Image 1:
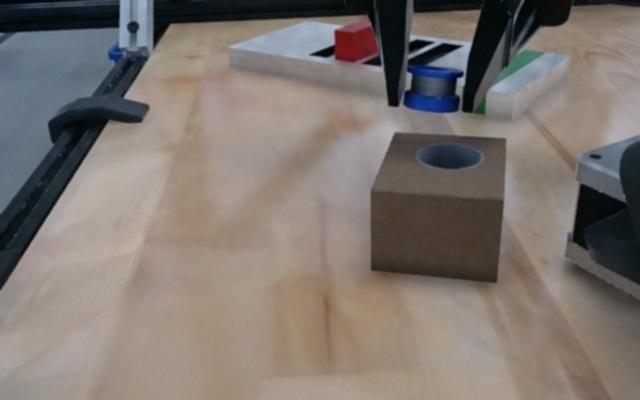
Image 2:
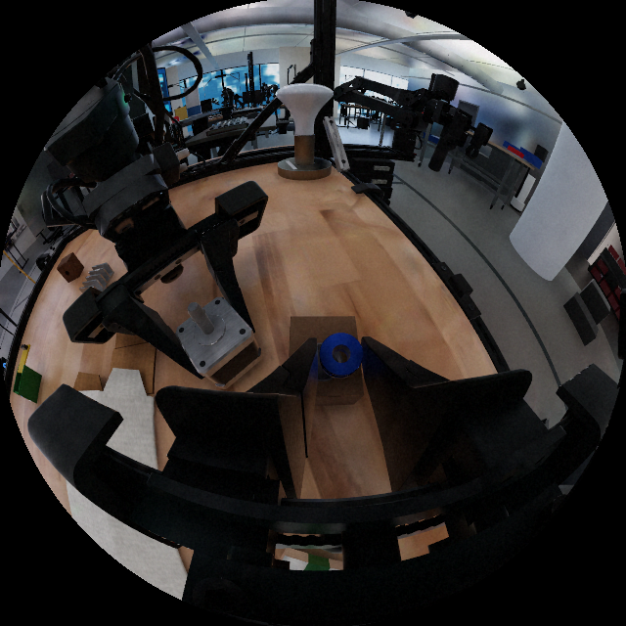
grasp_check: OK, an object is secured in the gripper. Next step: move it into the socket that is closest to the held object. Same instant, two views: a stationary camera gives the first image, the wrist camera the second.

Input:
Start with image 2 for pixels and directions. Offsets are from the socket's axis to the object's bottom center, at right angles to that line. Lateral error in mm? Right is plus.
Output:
9 mm
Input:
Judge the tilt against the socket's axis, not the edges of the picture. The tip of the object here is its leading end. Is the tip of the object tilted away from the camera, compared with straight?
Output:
Yes
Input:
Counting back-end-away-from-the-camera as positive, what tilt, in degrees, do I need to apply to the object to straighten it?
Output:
11 degrees
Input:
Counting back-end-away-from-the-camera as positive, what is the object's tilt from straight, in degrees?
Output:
-11 degrees
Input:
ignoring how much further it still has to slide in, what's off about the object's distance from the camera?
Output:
it's too close
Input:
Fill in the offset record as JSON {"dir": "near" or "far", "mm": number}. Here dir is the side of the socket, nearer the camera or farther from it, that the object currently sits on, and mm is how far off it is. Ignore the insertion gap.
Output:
{"dir": "near", "mm": 3}
